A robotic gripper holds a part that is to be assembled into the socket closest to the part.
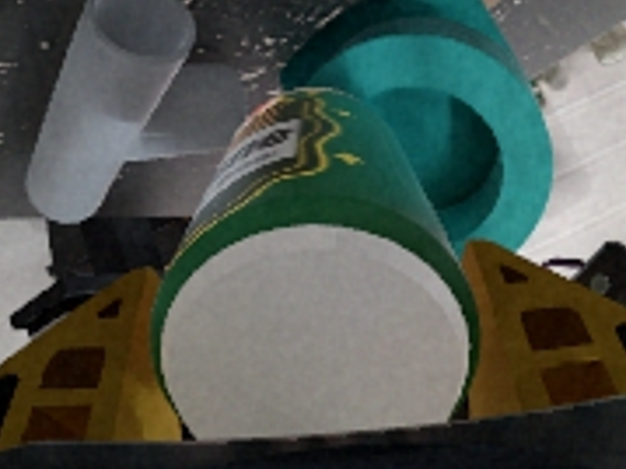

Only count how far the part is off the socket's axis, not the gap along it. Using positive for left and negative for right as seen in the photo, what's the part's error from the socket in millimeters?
+32.2 mm
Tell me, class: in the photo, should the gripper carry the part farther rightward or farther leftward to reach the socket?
It should carry it farther rightward.
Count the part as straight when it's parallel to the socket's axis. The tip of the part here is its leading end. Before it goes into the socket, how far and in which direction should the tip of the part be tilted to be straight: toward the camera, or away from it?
10° toward the camera
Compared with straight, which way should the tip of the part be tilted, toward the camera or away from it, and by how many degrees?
Toward the camera, 10°
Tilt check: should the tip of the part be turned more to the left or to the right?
right
